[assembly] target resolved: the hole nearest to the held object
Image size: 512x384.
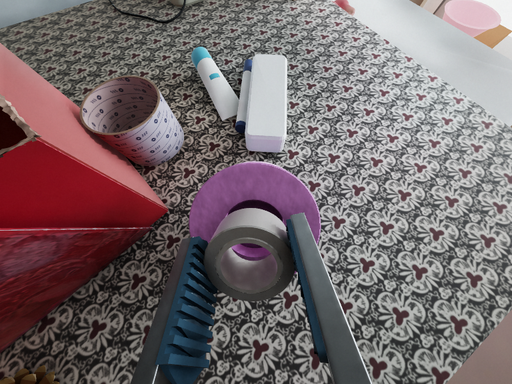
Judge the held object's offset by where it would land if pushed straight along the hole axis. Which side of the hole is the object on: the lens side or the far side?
the lens side
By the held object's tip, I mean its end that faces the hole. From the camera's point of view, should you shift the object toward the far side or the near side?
The far side
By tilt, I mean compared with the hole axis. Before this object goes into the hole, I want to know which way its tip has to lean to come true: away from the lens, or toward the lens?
Away from the lens
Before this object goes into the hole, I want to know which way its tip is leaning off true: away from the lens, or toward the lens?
Toward the lens
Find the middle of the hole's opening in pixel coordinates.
(253, 229)
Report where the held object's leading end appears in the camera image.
(252, 241)
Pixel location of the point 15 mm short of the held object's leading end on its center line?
(249, 261)
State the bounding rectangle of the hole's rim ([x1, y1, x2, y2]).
[223, 199, 284, 257]
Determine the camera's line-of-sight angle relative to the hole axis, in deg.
25°
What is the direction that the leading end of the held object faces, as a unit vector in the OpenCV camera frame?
[0.06, -0.30, 0.95]
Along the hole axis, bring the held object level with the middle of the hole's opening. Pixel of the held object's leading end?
(254, 226)
